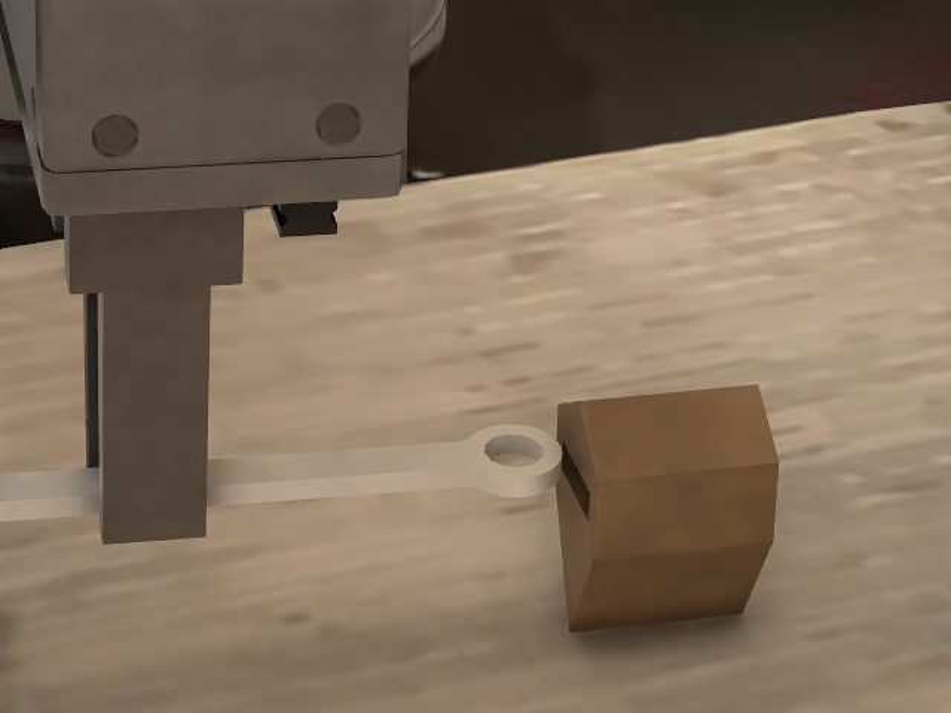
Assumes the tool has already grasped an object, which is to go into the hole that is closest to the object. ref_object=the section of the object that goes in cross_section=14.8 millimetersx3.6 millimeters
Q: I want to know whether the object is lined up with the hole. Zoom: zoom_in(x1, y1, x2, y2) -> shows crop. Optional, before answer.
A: zoom_in(230, 150, 650, 570)
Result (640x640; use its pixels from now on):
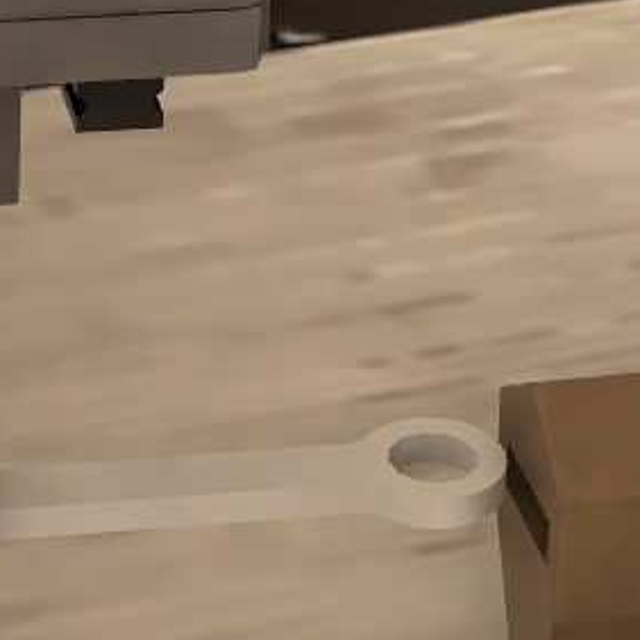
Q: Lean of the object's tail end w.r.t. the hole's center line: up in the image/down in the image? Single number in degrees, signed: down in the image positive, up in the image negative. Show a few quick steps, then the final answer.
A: Leading end at (503, 467)
30 mm back along its center line: (209, 489)
If it were straight, that would be at (210, 496)
The difference has a component of 6.7 px up in the image
At about 10.07 px/mm, that's 6.7 / 10.07 = 0.7 mm
Its tail end leans asin(0.7 / 30) = 1° that way, so its leading end points down in the image
Answer: -1
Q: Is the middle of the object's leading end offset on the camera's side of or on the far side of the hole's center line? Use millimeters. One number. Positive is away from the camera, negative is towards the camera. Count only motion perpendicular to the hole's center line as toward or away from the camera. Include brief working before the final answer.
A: Leading end at (503, 467), hole at (527, 503)
Gap along the axis ≈ 2.1 mm
Pushed straight in, it lands at (524, 465)
Its miss has a component of 1.1 px towards the camera
Scale that way ≈ 2.36 px/mm
Offset = 1.1 / 2.36 = 0.5 mm
Answer: -0.5
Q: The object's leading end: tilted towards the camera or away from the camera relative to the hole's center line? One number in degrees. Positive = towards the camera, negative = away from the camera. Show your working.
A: If it were straight, the object would be seen about 77° from end-on
It's seen about 77° from end-on
Its tail end leans 77 - 77 = 0°
Answer: 0
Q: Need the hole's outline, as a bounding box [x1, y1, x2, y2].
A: [506, 442, 549, 566]
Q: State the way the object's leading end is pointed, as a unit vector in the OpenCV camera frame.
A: [0.98, -0.07, 0.21]
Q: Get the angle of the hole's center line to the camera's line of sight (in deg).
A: 76°
